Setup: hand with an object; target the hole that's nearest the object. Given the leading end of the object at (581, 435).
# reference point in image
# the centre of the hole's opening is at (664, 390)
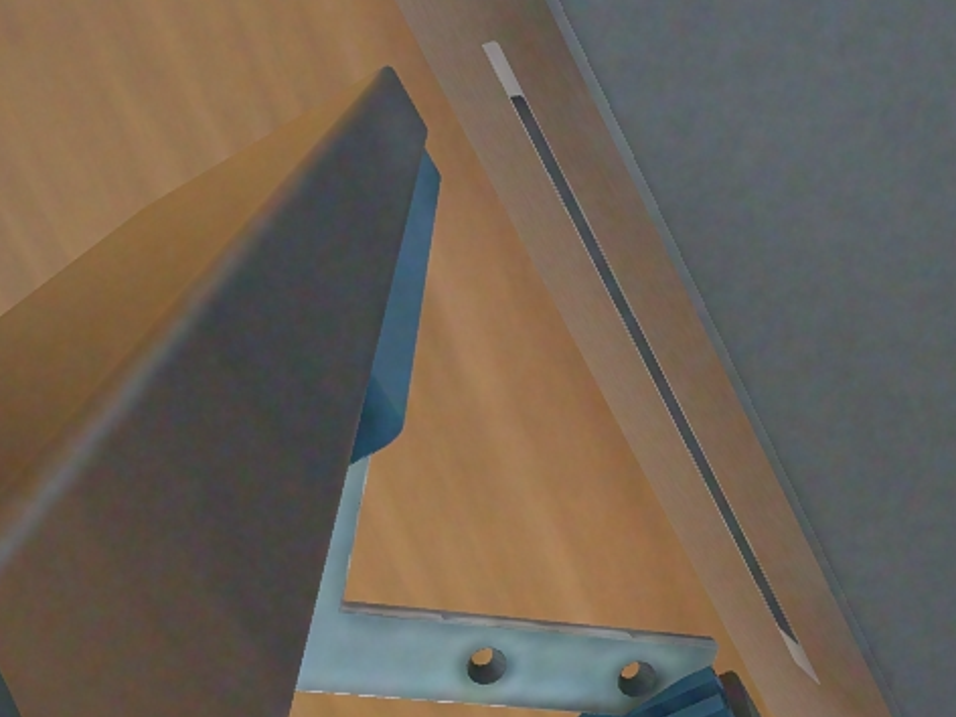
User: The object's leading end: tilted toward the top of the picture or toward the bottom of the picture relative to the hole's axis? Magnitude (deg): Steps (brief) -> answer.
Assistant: Leading end at (581, 435)
20 mm back along its center line: (383, 575)
If it were straight, that would be at (372, 560)
The difference has a component of 18.3 px toward the bottom of the picture
At about 12.21 px/mm, that's 18.3 / 12.21 = 1.5 mm
Its rear end leans asin(1.5 / 20) = 4° that way, so its leading end points toward the top of the picture
So: up, 4 deg
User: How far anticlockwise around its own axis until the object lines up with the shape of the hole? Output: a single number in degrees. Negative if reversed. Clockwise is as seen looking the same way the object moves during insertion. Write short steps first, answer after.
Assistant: Across its leading end, its midline runs from (412, 177) to (721, 650)
Matched to the hole, that would run from (410, 176) to (726, 655)
So it's rolled about 2° clockwise
So: +2
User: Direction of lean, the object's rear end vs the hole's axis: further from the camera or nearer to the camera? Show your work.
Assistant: If it were straight, the object would be seen about 83° from end-on
It's seen about 85° from end-on
Its rear end leans 85 - 83 = 2° further from the camera, so its leading end points nearer to the camera
So: further
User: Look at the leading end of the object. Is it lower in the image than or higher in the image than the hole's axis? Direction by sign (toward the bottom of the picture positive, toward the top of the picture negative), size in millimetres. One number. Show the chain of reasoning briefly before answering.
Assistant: Leading end at (581, 435), hole at (664, 390)
Gap along the axis ≈ 7.9 mm
Pushed straight in, it lands at (662, 387)
Its miss has a component of 3.5 px toward the top of the picture
Scale that way ≈ 12.05 px/mm
Offset = 3.5 / 12.05 = 0.3 mm
So: -0.3
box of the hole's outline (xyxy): [509, 95, 801, 648]
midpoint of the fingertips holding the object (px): (478, 492)
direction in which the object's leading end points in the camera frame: [0.82, -0.57, 0.03]
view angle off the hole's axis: 78 deg
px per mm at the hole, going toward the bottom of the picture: 12.1
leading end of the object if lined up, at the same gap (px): (583, 438)
